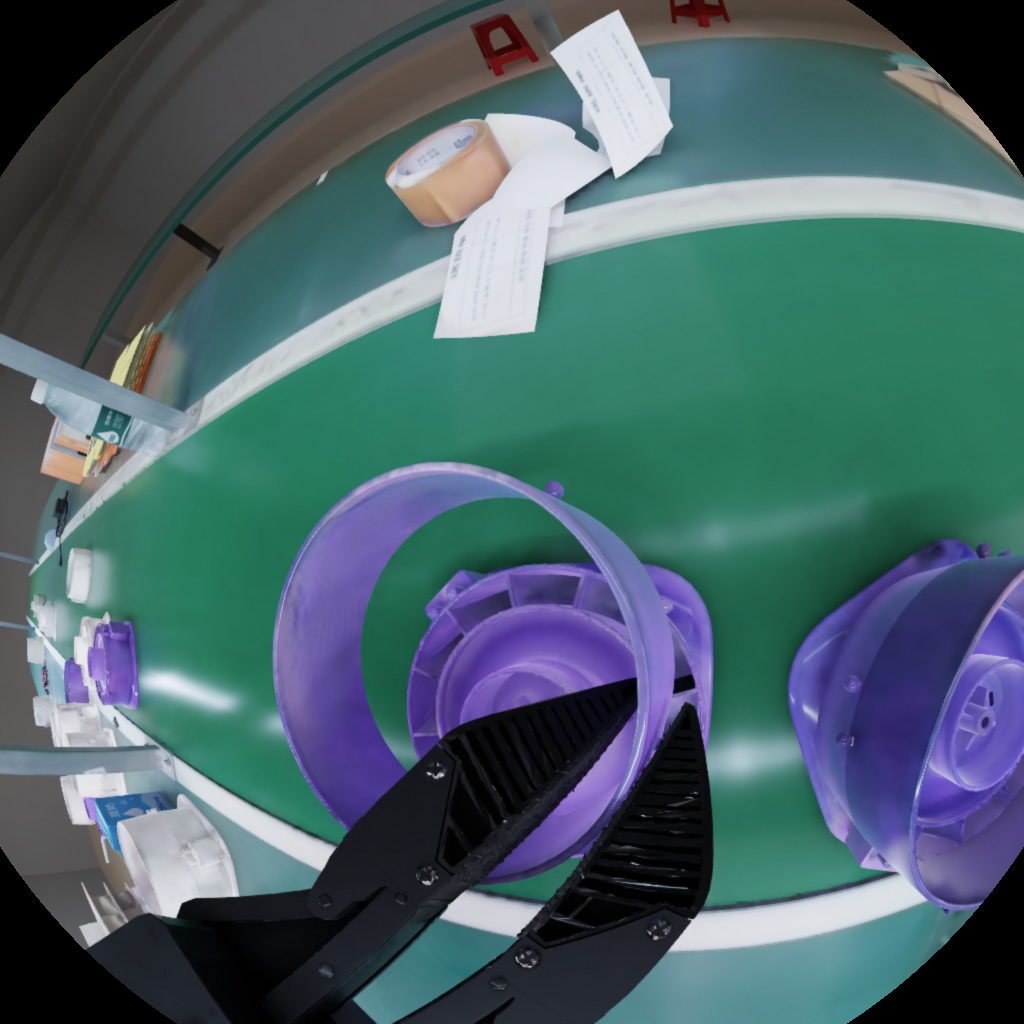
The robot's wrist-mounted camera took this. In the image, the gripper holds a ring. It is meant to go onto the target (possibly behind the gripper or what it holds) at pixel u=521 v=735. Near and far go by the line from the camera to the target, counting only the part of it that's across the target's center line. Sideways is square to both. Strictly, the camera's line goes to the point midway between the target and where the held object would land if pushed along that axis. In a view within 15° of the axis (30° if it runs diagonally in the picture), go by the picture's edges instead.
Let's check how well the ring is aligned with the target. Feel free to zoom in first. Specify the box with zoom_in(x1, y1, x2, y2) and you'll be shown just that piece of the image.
zoom_in(250, 410, 740, 900)
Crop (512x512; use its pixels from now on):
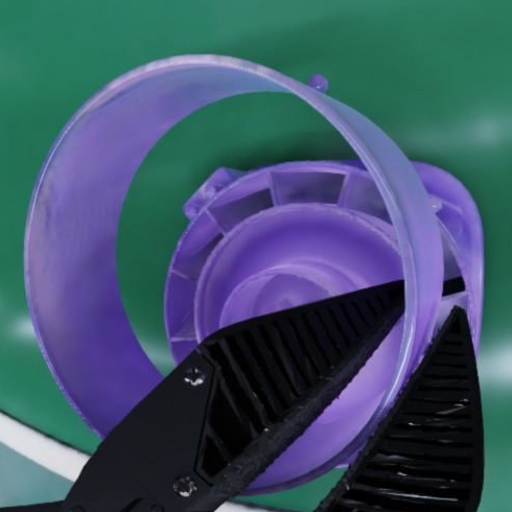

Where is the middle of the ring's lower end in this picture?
(251, 267)

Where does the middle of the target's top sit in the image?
(283, 339)

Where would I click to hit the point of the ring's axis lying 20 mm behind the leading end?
(222, 275)

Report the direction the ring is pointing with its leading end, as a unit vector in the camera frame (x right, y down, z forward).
[0.38, 0.21, 0.90]

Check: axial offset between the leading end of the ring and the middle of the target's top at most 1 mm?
Yes

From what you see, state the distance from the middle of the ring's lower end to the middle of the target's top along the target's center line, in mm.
1.0

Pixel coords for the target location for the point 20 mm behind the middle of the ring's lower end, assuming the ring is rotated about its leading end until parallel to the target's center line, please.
(221, 274)

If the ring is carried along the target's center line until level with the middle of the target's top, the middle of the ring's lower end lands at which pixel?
(252, 267)

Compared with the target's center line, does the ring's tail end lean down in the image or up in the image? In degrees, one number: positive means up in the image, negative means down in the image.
-1

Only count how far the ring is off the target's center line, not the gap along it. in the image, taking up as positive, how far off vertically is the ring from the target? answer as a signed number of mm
+27.4 mm

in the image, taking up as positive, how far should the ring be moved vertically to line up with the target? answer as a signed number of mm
-27.4 mm
